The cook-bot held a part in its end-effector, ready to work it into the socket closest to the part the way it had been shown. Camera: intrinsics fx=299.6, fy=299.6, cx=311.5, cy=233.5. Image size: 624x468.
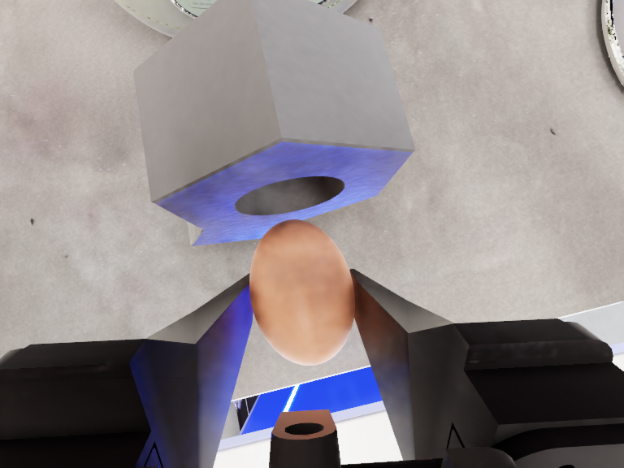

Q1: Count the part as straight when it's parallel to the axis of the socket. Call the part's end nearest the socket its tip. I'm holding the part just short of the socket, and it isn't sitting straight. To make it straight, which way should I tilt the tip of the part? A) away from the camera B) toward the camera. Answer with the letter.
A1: A
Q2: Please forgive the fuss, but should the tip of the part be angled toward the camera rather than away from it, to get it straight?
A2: No
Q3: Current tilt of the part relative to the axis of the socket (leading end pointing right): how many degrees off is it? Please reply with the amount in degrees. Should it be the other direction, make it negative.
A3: 0
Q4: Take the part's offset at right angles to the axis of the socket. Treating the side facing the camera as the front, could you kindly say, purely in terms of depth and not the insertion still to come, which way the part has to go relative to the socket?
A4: Toward the back
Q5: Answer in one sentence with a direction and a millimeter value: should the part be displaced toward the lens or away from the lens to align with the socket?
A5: It should be displaced 5 mm away from the lens.
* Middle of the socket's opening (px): (290, 198)
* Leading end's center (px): (286, 220)
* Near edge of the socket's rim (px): (287, 179)
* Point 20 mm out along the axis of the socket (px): (300, 242)
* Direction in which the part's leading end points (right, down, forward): [-0.21, -0.98, -0.03]
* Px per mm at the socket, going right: 2.3
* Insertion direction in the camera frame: [-0.21, -0.96, 0.16]
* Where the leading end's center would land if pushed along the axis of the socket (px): (282, 196)
